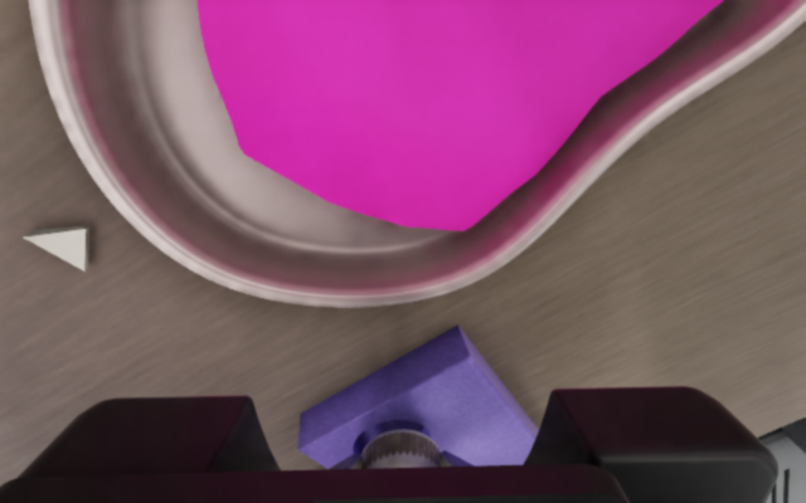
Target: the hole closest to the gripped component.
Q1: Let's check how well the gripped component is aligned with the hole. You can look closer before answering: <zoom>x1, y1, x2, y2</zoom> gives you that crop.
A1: <zoom>330, 363, 470, 503</zoom>
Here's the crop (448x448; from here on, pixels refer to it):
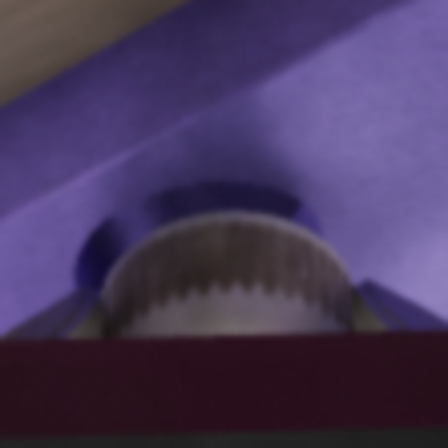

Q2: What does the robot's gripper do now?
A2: Swing the gripped component's tail end 6° right and 10° away from the camera, pivoting on its leading end. Move the gripped component 2.5 mm left. Then guide it straight in.

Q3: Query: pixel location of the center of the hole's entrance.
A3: (200, 262)

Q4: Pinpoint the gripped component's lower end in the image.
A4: (227, 305)

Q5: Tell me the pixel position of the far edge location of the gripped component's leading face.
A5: (238, 394)

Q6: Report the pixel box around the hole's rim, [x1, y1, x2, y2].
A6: [74, 181, 323, 336]

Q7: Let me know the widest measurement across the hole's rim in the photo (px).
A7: 253 px

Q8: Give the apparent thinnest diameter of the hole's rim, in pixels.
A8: 148 px

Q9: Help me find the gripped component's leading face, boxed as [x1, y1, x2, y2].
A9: [100, 209, 353, 394]

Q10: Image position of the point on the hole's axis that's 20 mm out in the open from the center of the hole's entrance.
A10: (224, 432)

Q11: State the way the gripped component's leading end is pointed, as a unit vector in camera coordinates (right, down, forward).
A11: [-0.04, -0.38, 0.93]

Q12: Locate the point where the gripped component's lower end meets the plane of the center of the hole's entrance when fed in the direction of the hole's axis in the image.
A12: (220, 259)

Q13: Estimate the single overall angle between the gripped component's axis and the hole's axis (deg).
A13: 11°
